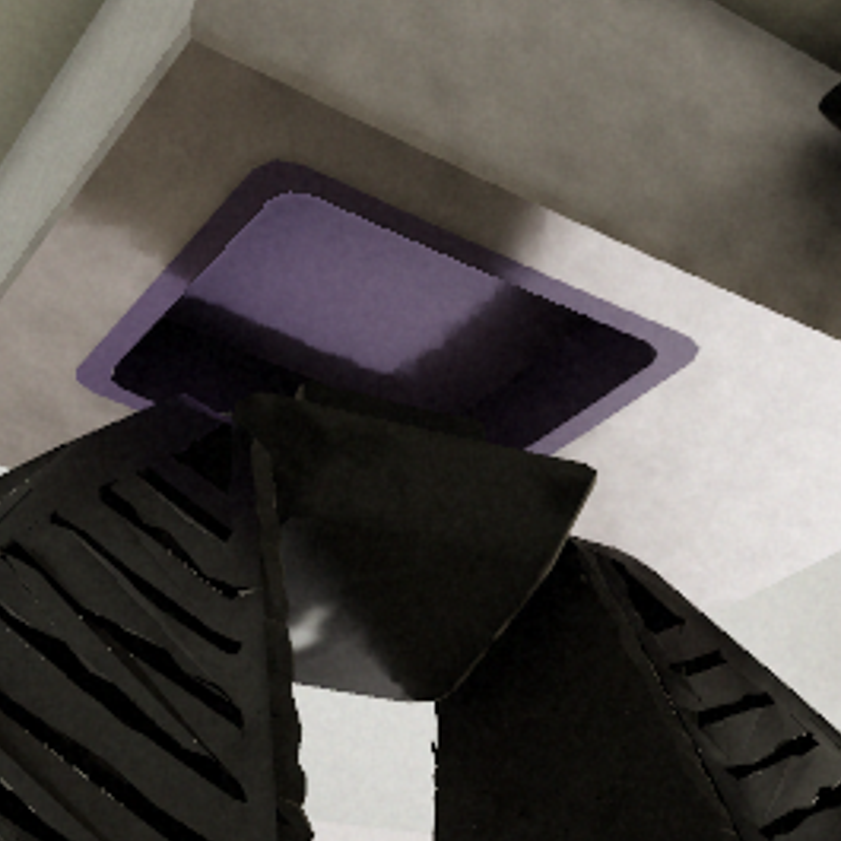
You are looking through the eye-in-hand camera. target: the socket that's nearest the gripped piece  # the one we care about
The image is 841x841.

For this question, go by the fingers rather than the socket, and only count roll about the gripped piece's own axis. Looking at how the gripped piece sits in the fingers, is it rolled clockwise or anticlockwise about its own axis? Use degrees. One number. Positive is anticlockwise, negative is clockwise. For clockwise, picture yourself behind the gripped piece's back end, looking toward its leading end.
10

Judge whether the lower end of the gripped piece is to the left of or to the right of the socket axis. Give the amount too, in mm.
0 mm

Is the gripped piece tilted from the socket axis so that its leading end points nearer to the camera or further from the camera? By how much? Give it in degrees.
12° further

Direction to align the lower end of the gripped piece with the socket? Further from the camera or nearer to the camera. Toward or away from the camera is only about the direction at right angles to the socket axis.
further

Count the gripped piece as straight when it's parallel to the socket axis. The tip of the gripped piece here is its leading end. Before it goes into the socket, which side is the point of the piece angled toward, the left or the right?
It's angled toward the left.

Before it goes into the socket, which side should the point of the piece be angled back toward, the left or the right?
It should be angled back toward the right.

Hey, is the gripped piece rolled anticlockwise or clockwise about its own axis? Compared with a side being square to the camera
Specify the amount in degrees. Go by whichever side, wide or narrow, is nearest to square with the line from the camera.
21° clockwise

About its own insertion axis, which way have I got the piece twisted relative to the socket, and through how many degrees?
Counterclockwise, through 11 degrees.

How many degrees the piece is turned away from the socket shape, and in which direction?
11° counterclockwise

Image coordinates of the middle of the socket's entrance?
(371, 372)

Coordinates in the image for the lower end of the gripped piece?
(362, 462)

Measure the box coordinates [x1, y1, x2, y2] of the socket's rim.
[101, 182, 670, 507]

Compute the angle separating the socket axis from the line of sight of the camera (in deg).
58

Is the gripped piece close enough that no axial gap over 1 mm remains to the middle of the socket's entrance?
no

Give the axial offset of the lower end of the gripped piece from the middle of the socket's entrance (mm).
7

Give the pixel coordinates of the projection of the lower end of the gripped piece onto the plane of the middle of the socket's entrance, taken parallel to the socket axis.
(375, 357)

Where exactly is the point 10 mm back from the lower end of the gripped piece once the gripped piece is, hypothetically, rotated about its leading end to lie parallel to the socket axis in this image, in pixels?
(341, 634)

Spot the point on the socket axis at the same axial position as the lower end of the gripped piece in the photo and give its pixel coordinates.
(358, 476)

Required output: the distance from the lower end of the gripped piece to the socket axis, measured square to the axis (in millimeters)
2
